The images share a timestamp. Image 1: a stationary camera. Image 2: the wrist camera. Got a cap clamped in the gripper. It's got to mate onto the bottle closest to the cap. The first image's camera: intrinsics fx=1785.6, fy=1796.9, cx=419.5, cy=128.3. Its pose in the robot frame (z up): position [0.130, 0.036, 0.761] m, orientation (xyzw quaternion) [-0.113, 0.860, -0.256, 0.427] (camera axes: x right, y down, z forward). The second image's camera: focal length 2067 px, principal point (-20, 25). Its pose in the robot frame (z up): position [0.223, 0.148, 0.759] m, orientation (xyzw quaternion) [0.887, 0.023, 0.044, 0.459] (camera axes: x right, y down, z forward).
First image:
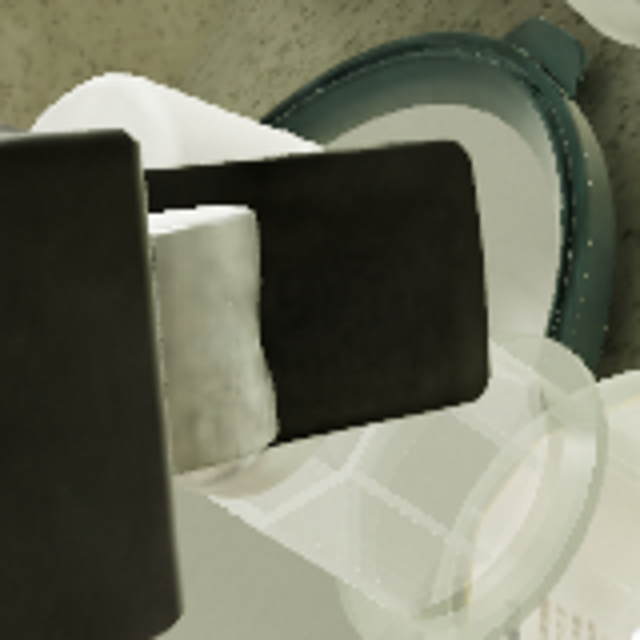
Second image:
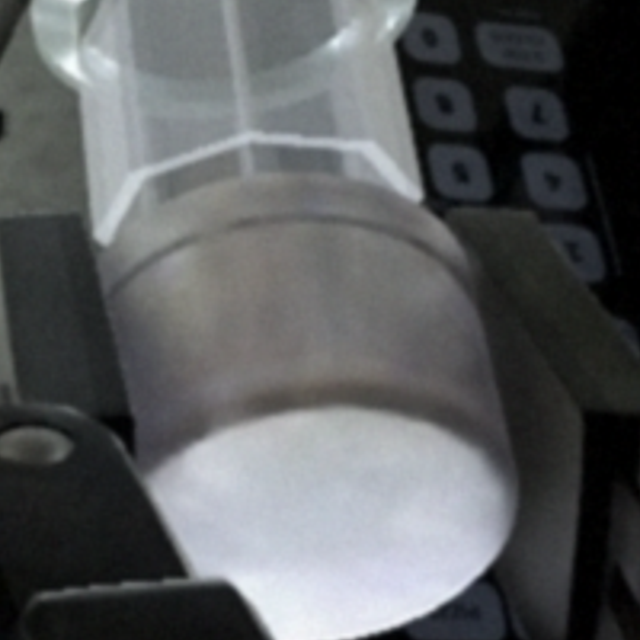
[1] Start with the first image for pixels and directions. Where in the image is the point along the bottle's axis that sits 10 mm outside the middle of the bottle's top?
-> (223, 333)
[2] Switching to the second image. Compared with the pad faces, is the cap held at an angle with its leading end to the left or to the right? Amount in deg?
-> Right, 1°
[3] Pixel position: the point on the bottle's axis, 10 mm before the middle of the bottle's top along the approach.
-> (274, 329)
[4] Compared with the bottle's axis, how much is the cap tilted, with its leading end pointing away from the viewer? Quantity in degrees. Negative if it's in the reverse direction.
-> 13
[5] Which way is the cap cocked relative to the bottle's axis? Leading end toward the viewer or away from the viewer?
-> Away
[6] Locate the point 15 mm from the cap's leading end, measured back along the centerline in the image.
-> (297, 458)
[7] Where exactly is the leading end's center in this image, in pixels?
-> (271, 305)
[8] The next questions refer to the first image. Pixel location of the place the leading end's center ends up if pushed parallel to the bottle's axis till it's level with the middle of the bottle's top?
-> (316, 354)
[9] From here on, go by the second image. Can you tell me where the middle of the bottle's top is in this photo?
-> (257, 218)
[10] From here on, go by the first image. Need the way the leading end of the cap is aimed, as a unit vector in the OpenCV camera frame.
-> [0.72, 0.34, 0.61]
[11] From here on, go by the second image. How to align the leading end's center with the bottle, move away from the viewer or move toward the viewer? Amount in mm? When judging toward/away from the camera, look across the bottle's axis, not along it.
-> Toward, 3.4 mm
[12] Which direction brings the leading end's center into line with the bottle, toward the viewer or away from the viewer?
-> Toward
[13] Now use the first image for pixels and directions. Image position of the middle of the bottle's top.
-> (306, 387)
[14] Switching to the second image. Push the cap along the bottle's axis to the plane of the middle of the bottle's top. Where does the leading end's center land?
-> (261, 238)
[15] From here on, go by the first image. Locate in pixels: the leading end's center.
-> (266, 320)
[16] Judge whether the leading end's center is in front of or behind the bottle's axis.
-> Behind
